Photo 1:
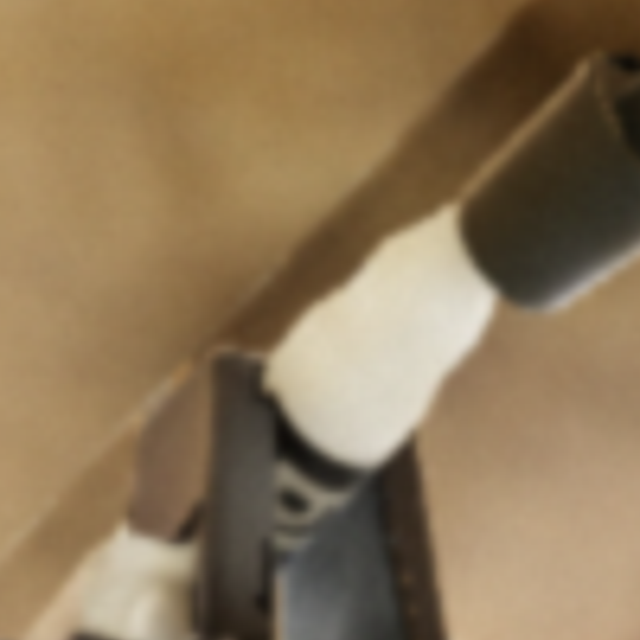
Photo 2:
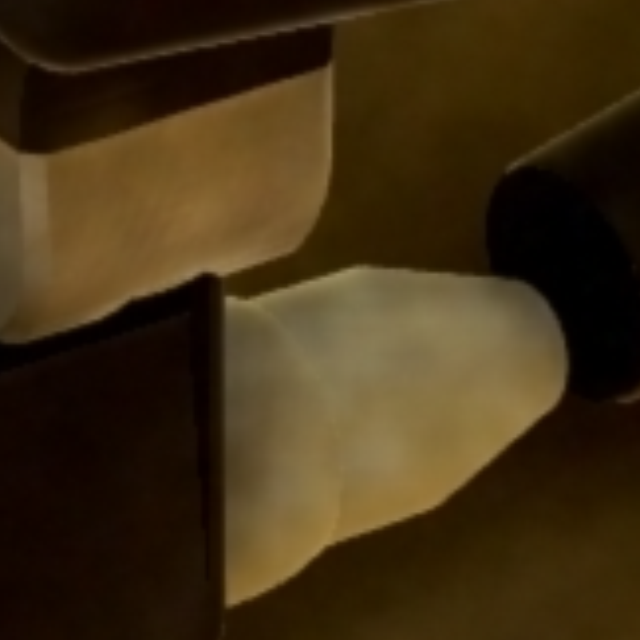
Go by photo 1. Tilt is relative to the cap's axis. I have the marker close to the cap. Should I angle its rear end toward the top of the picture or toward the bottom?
Top

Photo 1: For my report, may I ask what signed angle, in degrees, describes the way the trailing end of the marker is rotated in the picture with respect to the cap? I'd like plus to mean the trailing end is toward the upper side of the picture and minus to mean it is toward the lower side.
-7°

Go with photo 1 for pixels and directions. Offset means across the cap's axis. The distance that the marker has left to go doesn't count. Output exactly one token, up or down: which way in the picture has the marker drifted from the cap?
up

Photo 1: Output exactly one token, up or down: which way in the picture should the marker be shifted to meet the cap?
down

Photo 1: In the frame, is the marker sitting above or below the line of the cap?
Above

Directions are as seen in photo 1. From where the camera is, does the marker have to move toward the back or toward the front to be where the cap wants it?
front

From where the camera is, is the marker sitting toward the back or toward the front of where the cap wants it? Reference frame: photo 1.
back

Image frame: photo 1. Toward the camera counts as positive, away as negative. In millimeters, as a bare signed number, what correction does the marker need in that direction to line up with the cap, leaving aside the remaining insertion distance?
1.8

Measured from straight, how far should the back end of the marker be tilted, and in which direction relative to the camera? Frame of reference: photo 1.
7°, away from the camera
